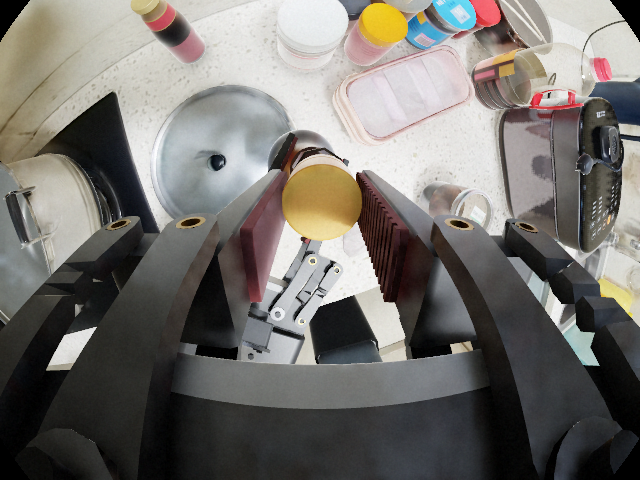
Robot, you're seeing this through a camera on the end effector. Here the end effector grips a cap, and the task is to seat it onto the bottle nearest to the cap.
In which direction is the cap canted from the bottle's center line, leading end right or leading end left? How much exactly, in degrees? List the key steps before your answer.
Leading end at (321, 185)
30 mm back along its center line: (321, 203)
If it were straight, that would be at (331, 193)
The difference has a component of 9.5 px left
At about 2.39 px/mm, that's 9.5 / 2.39 = 4.0 mm
Its rear end leans asin(4.0 / 30) = 8° that way, so its leading end points right
So: Right, 8 degrees
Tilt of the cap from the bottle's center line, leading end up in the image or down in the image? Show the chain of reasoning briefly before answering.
Leading end at (321, 185)
30 mm back along its center line: (321, 203)
If it were straight, that would be at (331, 193)
The difference has a component of 10.2 px down in the image
At about 2.38 px/mm, that's 10.2 / 2.38 = 4.3 mm
Its rear end leans asin(4.3 / 30) = 8° that way, so its leading end points up in the image
So: Up
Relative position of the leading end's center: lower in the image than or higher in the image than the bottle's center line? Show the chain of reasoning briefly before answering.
Leading end at (321, 185), bottle at (319, 172)
Gap along the axis ≈ 4.9 mm
Pushed straight on, it lands at (319, 184)
Its miss has a component of 11.2 px down in the image
Scale that way ≈ 1.83 px/mm
Offset = 11.2 / 1.83 = 6.1 mm
So: Lower
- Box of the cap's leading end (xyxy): [289, 154, 352, 214]
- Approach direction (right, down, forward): [-0.14, -0.32, 0.94]
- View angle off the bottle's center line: 9 degrees
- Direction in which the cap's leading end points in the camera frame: [0.00, -0.45, 0.89]
